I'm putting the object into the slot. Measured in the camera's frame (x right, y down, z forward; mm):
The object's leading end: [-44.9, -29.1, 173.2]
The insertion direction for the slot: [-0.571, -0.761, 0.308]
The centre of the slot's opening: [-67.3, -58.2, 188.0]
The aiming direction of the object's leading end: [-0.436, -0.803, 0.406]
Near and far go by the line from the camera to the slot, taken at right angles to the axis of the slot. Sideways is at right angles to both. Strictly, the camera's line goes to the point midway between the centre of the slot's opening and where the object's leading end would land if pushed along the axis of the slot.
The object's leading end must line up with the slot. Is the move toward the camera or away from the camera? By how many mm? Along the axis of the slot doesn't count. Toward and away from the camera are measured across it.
2.8 mm away
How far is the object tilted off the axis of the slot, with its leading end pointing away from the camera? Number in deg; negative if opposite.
+5
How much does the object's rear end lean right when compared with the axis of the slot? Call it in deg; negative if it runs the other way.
-8
